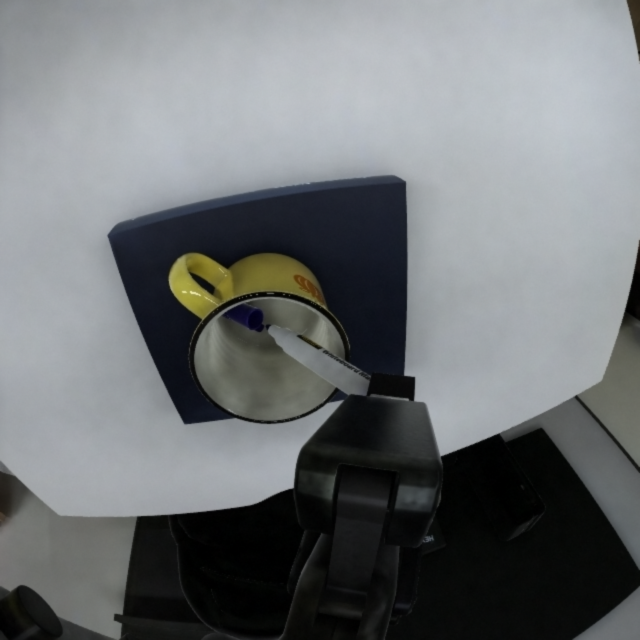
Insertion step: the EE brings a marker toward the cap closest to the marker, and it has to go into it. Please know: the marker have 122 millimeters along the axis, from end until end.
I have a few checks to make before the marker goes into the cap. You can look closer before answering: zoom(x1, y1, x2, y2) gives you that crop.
zoom(240, 280, 340, 380)
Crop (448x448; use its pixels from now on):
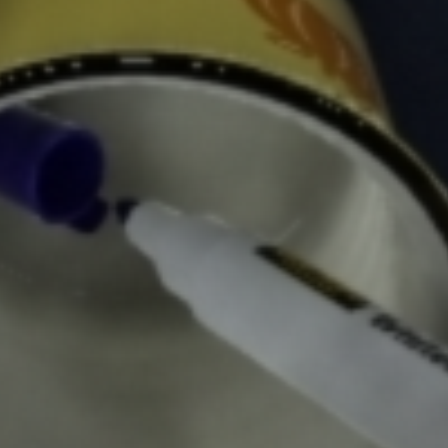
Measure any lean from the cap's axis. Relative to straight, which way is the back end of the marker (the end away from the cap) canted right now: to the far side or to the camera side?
Camera side
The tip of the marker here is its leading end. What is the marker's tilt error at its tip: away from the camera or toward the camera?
The tip is off by 5.7° away from the camera.
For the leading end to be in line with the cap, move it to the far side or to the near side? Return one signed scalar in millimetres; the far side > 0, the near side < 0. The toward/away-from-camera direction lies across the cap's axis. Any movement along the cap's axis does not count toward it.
-5
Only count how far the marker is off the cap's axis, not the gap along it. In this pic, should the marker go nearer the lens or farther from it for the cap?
Nearer
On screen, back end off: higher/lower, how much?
Lower, 6.3°
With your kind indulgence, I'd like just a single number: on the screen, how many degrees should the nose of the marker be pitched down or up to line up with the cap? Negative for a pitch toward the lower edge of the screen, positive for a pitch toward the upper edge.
-6.3°
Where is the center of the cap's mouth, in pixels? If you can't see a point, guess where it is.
[68, 176]
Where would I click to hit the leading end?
[117, 204]
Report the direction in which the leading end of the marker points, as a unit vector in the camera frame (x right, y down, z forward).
[-0.67, -0.36, 0.65]
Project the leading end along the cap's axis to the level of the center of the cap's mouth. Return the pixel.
[85, 190]
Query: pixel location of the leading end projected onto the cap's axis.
[100, 190]
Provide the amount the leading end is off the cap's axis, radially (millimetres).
5 mm
